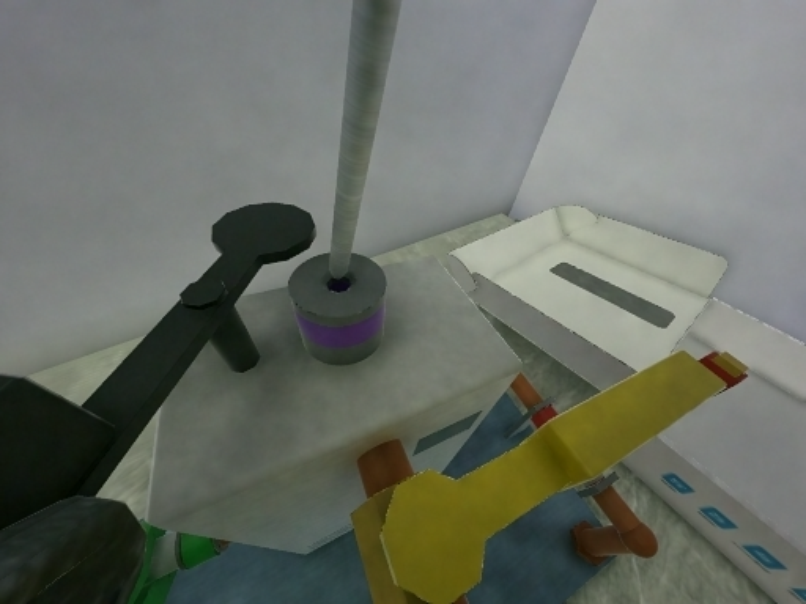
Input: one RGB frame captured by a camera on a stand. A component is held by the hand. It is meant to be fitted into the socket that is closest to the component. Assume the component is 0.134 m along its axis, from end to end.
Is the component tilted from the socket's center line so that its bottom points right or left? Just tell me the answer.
left
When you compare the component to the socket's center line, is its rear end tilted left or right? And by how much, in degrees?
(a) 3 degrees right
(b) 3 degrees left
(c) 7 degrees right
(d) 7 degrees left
c
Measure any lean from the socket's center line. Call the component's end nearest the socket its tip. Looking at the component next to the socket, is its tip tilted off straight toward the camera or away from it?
Its tip is tilted off away from the camera.
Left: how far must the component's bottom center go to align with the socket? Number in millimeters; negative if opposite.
-0.2
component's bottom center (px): (337, 275)
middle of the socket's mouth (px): (338, 280)
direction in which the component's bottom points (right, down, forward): [-0.28, 0.42, 0.86]
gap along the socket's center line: 2.3 mm
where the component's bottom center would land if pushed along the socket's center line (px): (337, 281)
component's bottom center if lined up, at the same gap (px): (338, 274)
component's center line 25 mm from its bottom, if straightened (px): (327, 189)
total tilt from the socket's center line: 20 degrees
